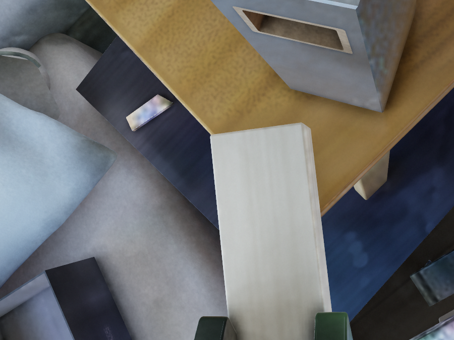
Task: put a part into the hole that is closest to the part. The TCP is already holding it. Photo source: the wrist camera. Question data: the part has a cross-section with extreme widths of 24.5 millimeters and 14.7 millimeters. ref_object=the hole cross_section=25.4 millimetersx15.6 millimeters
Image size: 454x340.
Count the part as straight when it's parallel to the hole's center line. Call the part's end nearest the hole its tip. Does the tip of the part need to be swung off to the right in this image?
Yes.
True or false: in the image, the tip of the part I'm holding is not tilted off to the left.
False
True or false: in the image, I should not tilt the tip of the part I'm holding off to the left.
True
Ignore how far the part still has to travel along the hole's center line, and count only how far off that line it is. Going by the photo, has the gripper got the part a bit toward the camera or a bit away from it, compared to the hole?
A bit away from the camera, 2.4 mm.
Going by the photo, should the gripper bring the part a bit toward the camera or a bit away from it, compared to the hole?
A bit toward the camera, 2.4 mm.
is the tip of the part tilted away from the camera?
yes
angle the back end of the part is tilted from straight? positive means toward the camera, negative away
+2.7°
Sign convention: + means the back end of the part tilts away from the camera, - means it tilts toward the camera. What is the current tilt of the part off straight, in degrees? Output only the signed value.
-2.7
